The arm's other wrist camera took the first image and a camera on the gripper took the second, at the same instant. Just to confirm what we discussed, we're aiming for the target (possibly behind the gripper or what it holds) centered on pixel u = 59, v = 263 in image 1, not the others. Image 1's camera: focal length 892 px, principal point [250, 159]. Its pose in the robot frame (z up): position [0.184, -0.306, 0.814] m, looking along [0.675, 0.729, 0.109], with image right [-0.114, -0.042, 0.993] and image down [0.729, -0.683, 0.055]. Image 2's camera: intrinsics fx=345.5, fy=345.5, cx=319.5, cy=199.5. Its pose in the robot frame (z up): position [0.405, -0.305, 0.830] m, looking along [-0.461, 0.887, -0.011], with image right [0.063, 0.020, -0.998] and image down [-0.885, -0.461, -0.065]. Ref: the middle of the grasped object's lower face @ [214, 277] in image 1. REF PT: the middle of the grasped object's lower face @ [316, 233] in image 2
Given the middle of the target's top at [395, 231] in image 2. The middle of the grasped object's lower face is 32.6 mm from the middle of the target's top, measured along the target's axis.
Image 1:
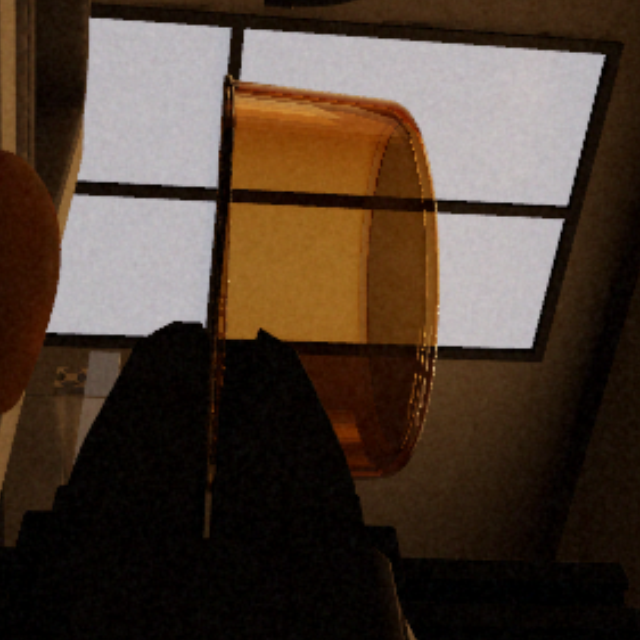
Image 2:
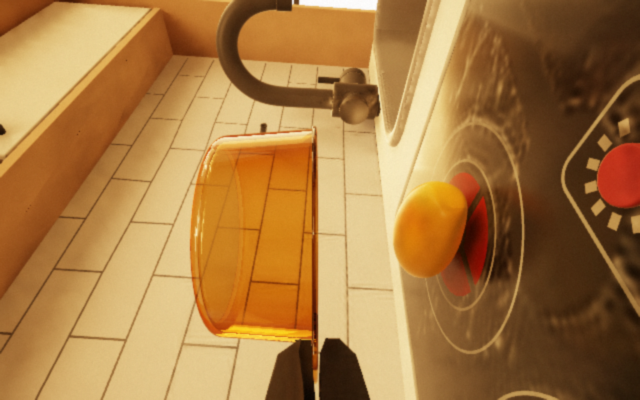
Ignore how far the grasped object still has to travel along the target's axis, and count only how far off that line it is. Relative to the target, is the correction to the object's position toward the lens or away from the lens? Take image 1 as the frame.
Away from the lens
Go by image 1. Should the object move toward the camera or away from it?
away
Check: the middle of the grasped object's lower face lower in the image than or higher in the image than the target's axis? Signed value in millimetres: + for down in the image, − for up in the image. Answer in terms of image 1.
1.5
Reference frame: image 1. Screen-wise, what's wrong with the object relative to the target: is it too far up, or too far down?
It's too far down on the screen.
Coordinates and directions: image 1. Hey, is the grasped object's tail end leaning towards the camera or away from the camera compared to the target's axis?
Towards
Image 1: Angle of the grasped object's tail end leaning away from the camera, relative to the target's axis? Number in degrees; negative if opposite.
-3.8
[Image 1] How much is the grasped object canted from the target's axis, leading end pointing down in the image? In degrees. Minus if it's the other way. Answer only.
0.2
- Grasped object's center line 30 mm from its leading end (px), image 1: [356, 282]
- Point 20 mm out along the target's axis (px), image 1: [154, 267]
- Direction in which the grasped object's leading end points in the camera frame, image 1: [-1.00, -0.04, -0.04]
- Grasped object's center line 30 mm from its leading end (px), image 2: [242, 233]
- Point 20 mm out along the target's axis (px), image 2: [347, 228]
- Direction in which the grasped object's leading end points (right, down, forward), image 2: [1.00, 0.00, 0.02]
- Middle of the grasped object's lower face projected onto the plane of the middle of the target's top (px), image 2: [396, 238]
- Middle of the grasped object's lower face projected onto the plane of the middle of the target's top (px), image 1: [57, 270]
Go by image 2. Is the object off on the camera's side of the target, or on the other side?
the camera's side
